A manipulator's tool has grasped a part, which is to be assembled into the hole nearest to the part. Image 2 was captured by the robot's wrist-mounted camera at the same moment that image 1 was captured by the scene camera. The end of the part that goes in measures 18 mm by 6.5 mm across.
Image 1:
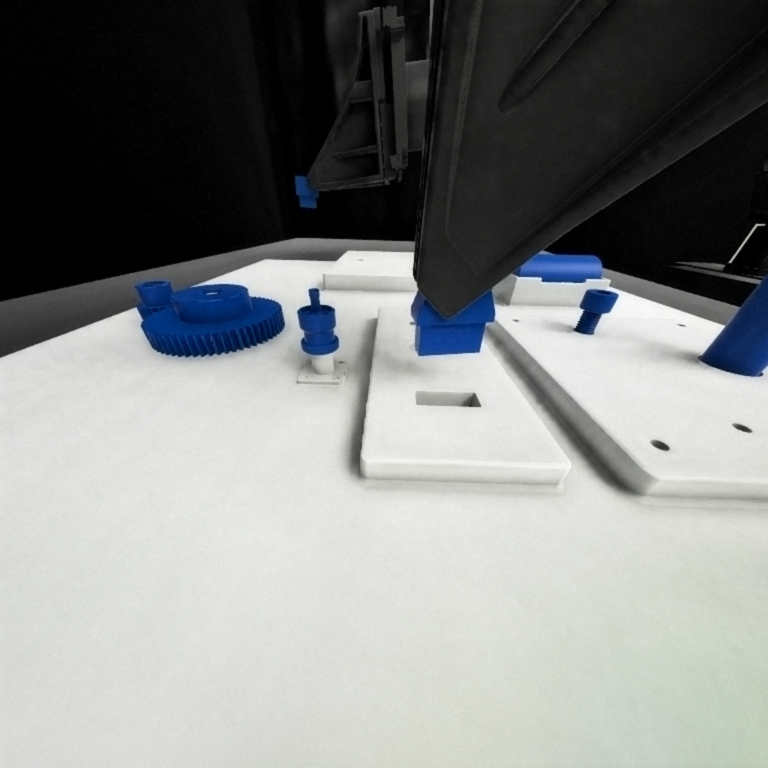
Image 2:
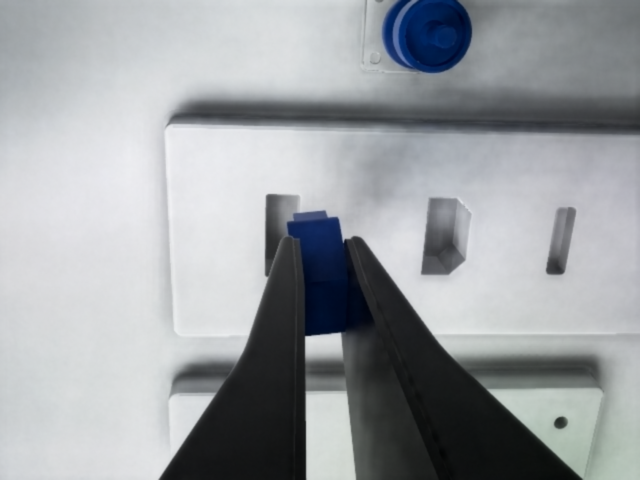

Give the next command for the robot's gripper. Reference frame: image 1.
Tilt the part's tail end 2° to the right, pivoting on its leading end. Twist it 7° clockwise, as seen from its tail end. Move the part 3 mm to the right and 5 mm toward the viewer. Then slide it straight in.
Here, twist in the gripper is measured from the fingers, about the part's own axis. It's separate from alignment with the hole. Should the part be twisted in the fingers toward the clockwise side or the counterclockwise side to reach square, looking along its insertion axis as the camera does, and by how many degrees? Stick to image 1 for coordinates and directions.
the clockwise side, 7 degrees
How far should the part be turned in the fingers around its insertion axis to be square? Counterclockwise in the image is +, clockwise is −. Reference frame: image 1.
-7°
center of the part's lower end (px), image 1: (446, 349)
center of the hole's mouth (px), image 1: (446, 398)
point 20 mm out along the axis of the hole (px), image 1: (458, 338)
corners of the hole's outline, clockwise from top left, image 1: (414, 390), (474, 392), (481, 406), (416, 404)
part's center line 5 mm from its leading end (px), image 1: (448, 333)
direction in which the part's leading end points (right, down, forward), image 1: [0.02, 0.83, 0.56]
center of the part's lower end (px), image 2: (313, 254)
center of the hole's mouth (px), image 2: (282, 236)
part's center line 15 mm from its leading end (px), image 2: (319, 282)
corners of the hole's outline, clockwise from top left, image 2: (265, 194), (300, 194), (298, 277), (265, 276)
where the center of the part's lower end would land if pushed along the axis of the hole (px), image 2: (308, 231)
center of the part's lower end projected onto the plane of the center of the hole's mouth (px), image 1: (439, 387)
